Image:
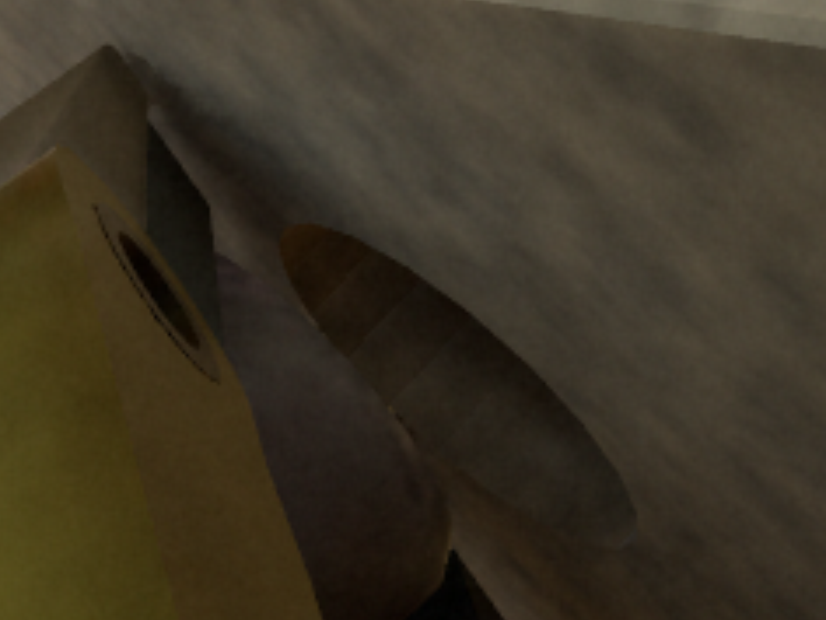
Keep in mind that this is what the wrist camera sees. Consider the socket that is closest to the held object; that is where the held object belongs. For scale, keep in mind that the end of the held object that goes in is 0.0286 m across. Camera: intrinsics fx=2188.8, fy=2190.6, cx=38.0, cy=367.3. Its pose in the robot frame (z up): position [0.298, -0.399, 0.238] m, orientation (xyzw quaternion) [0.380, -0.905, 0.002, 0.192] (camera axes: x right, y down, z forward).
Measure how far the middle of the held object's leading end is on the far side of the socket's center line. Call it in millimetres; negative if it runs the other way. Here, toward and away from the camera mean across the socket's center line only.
-0.5

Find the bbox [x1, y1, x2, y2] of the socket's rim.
[280, 224, 636, 547]

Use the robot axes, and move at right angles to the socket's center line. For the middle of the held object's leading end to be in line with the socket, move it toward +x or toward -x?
-x

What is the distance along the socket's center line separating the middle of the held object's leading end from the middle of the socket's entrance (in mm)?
7.2 mm

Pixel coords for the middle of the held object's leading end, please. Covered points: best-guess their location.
(303, 398)

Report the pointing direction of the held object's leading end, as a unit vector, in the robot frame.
[-0.09, -1.00, -0.01]

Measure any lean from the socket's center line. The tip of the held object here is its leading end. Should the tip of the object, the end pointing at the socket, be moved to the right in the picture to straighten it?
No

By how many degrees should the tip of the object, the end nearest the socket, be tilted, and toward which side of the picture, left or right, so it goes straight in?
4° to the left

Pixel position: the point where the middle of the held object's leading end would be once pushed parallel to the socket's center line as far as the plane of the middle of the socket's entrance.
(378, 318)

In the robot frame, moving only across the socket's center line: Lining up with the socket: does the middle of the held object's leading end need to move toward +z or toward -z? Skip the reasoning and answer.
+z

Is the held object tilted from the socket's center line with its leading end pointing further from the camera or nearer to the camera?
further

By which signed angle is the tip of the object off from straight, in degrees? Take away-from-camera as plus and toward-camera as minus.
+3°

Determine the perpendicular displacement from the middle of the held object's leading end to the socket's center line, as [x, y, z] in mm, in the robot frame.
[-5.9, 0.0, 2.5]

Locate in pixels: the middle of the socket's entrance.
(451, 388)

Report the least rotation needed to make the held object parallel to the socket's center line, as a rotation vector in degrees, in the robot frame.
[-1, 0, 5]

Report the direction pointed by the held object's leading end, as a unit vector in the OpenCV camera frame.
[0.74, -0.65, 0.19]

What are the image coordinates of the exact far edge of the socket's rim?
(409, 426)

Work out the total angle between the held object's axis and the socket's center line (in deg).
5°
